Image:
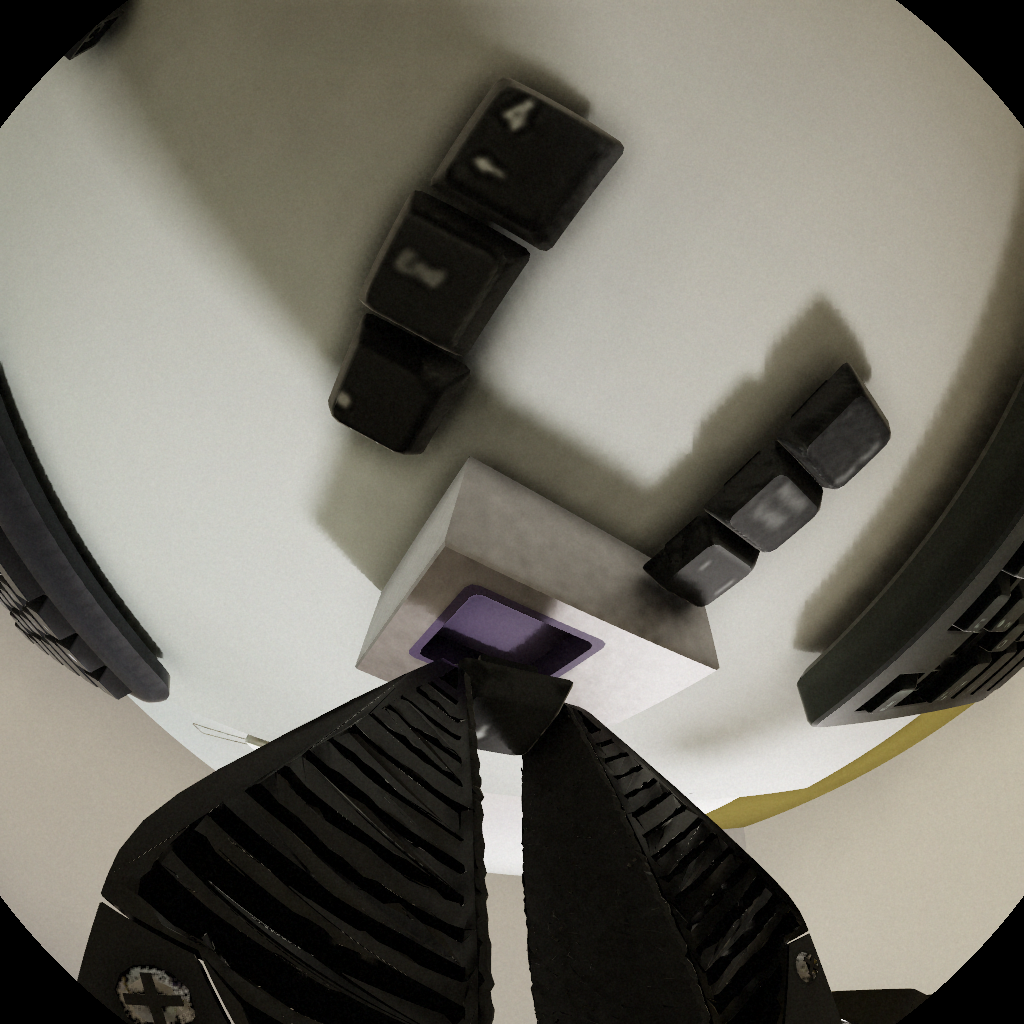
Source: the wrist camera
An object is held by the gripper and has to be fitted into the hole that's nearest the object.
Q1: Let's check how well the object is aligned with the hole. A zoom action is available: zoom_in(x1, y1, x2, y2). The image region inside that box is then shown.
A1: zoom_in(390, 390, 720, 720)
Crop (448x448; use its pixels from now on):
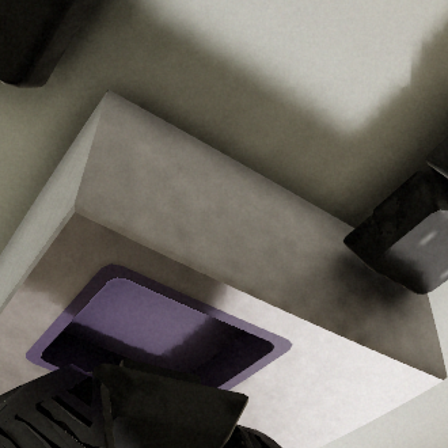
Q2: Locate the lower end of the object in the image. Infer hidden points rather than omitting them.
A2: (148, 393)
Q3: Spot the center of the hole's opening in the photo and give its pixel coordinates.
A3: (151, 354)
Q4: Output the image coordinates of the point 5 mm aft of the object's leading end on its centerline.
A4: (149, 424)
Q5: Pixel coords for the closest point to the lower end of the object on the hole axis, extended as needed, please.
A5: (146, 399)
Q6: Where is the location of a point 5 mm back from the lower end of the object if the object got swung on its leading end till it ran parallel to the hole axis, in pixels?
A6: (144, 429)
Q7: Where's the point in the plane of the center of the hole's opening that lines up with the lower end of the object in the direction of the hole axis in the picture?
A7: (153, 348)
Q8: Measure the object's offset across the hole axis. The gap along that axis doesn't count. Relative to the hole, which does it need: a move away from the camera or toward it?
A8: away
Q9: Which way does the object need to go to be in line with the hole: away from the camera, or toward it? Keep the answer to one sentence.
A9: It needs to go away from the camera.
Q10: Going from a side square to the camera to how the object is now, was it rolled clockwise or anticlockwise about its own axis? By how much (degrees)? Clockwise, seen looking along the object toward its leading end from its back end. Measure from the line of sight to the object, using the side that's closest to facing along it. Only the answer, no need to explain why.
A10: 21 degrees clockwise
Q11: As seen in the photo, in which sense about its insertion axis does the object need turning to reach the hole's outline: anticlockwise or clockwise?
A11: clockwise
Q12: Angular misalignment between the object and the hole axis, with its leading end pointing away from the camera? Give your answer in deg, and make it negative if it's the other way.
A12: 12
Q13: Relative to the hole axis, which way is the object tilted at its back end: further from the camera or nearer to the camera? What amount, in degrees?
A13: 12 degrees nearer
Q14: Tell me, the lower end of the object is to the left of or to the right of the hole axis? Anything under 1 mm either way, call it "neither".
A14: neither
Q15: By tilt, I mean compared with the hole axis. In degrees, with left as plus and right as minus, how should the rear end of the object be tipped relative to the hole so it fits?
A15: +6°
